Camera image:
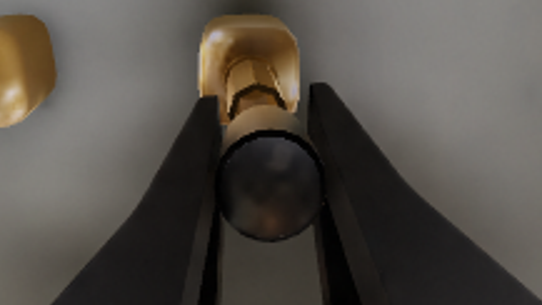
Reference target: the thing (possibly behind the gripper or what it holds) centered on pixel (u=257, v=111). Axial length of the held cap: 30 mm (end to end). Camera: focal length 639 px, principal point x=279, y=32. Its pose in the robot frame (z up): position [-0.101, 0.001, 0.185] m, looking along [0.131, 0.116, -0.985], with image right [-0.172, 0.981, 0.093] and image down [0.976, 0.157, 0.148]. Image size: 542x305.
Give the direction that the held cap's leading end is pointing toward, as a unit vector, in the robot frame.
[0.13, 0.07, -0.99]
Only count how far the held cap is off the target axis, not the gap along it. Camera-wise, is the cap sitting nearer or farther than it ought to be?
farther
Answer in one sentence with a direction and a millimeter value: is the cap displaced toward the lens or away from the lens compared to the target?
It is displaced 4 mm away from the lens.
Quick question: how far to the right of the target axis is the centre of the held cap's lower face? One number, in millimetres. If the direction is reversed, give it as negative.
0
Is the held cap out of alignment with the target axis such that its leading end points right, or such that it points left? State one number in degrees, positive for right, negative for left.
0.9
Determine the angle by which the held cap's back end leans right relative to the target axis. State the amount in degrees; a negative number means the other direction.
-0.9
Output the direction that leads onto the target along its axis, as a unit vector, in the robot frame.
[0.00, 0.00, -1.00]
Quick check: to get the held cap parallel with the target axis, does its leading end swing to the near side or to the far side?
Near side
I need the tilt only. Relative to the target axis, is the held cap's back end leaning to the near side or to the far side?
Near side
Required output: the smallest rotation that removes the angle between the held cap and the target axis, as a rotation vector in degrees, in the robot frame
[-4, 8, 0]
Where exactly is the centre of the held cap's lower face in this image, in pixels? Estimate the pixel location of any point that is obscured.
x=265, y=147
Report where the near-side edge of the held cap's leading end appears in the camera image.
x=256, y=105
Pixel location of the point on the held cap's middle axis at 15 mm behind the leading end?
x=267, y=164
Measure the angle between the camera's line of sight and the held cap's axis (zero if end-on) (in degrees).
10.6
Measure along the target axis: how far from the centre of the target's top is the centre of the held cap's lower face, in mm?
11 mm
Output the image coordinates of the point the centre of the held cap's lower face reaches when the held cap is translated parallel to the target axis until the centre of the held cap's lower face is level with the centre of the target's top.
x=261, y=129
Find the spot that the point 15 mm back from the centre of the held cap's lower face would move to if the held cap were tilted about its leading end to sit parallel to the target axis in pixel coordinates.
x=272, y=177
